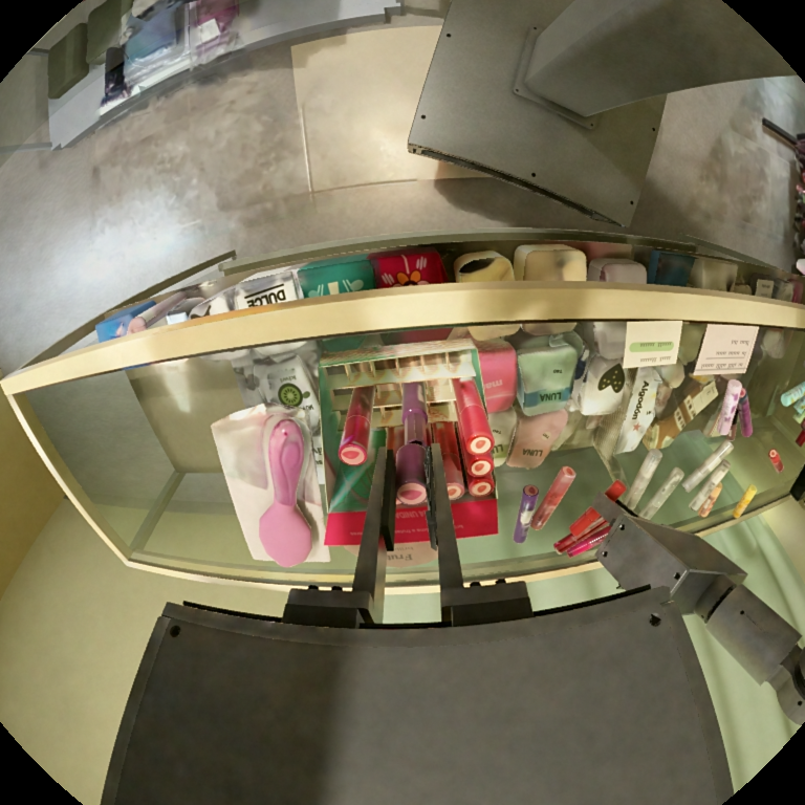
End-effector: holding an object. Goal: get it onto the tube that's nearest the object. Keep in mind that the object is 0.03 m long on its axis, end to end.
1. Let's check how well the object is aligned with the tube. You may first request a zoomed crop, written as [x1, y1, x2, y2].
[330, 390, 470, 530]
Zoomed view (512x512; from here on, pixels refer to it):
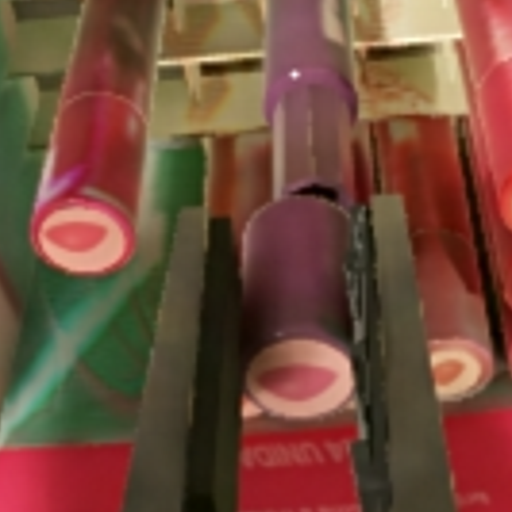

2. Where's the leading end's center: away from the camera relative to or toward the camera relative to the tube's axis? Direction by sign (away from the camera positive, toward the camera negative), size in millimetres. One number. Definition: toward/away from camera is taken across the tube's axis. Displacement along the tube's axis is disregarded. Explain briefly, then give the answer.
Leading end at (301, 240), tube at (314, 207)
Gap along the axis ≈ 14.2 mm
Pushed straight on, it lands at (300, 180)
Its miss has a component of 27.9 px toward the camera
Scale that way ≈ 4.86 px/mm
Offset = 27.9 / 4.86 = 5.7 mm
Answer: -5.7

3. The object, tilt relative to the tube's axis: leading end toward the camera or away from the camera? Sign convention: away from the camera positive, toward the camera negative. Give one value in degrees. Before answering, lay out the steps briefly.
If it were straight, the object would be seen about 41° from end-on
It's seen about 37° from end-on
Its rear end leans 41 - 37 = 4° toward the camera, so its leading end points away from the camera
Answer: 4

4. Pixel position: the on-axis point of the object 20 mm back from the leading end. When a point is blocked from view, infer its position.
(300, 328)

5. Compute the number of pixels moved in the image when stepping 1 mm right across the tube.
6.3
